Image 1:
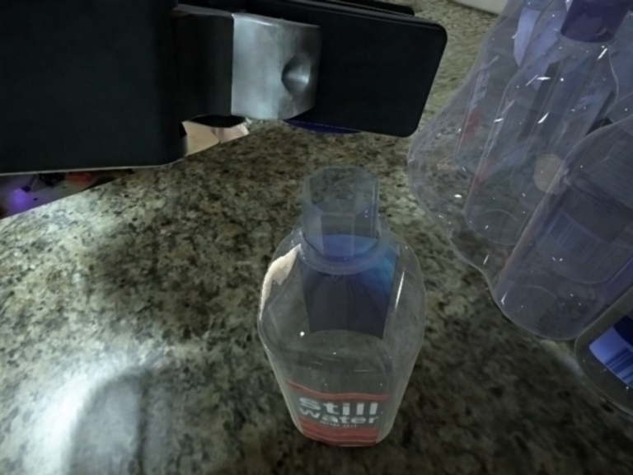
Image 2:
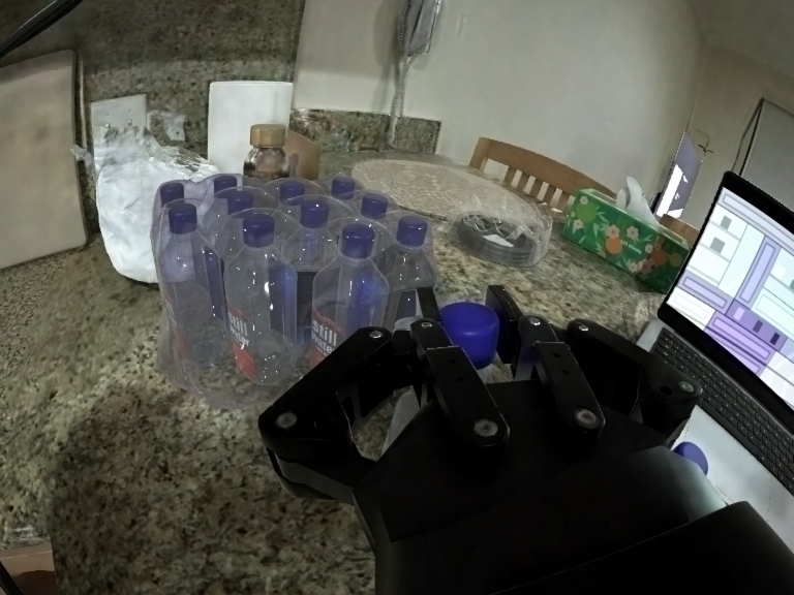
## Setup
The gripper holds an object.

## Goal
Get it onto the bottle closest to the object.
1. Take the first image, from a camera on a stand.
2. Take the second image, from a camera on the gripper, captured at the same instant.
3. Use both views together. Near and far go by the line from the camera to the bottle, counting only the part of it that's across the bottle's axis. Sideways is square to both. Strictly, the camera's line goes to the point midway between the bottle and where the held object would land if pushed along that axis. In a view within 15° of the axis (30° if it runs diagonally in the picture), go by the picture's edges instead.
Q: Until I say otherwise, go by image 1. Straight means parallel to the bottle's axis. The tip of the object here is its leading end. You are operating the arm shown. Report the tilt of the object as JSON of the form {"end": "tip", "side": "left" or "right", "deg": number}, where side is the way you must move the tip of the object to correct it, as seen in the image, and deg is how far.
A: {"end": "tip", "side": "right", "deg": 9}
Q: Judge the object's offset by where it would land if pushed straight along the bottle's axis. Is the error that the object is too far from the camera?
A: Yes
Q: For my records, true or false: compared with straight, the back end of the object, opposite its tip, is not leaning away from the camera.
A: False
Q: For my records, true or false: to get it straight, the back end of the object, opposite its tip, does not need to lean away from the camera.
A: True
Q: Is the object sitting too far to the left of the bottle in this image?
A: Yes
